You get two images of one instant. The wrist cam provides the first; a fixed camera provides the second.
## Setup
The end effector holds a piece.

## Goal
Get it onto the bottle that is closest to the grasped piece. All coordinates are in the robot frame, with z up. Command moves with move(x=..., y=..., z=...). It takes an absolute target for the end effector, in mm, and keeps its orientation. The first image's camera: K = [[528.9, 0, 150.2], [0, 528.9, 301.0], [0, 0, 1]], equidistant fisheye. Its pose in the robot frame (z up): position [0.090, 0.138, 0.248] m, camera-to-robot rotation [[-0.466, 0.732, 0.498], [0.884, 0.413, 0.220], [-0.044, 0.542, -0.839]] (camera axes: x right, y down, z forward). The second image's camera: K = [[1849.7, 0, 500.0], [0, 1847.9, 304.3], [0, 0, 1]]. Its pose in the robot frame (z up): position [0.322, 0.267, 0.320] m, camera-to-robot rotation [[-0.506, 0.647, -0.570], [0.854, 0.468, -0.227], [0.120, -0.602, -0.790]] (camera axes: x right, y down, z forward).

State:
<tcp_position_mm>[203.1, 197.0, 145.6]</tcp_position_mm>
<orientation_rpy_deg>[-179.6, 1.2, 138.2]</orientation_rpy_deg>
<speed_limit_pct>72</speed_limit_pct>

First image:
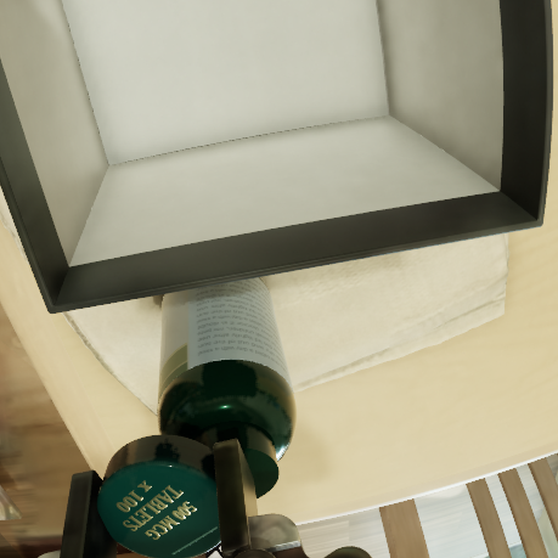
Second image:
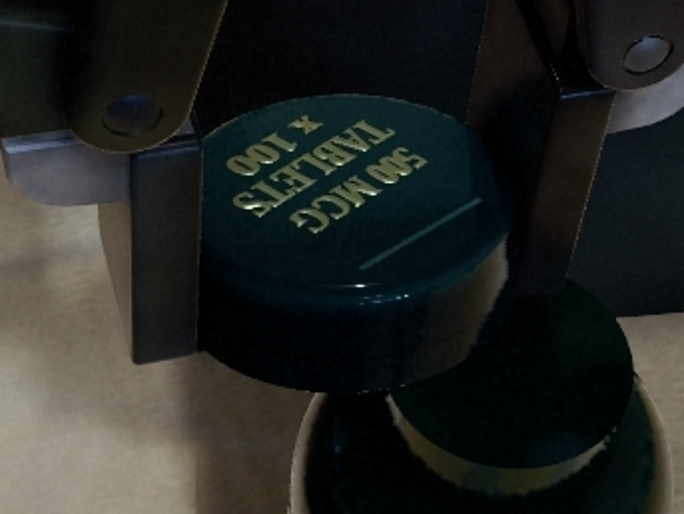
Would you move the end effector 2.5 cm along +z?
move(x=203.1, y=197.0, z=170.6)
